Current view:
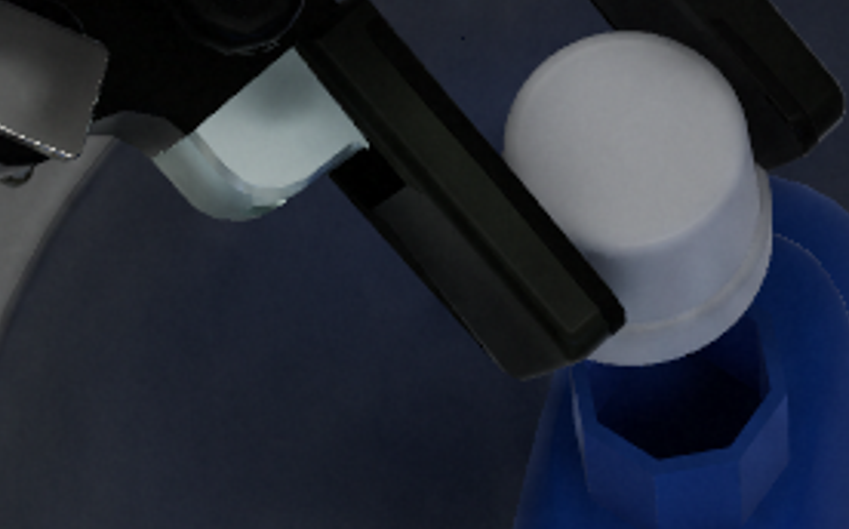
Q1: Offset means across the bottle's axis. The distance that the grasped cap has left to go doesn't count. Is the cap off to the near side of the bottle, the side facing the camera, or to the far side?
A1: far

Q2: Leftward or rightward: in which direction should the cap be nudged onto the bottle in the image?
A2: Rightward

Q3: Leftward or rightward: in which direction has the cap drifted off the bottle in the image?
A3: Leftward
